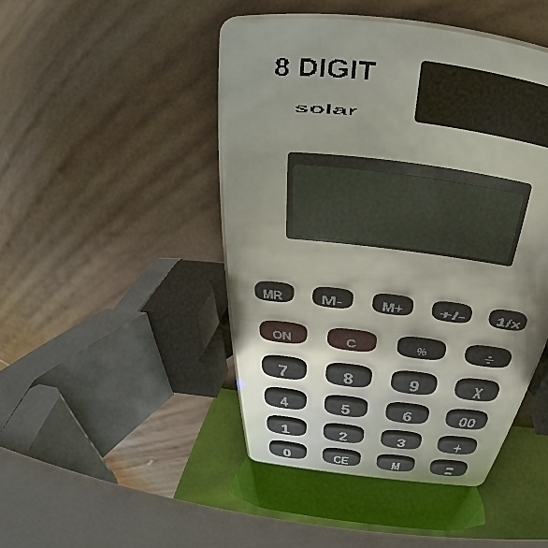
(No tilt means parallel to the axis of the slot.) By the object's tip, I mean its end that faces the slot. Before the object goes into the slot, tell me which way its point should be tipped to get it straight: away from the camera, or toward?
Away

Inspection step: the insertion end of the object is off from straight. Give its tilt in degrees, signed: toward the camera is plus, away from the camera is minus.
5°

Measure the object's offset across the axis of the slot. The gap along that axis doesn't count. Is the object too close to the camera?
No.

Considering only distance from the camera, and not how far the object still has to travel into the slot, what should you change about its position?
Move it closer to the camera

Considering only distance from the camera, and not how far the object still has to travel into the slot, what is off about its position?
It is too far from the camera
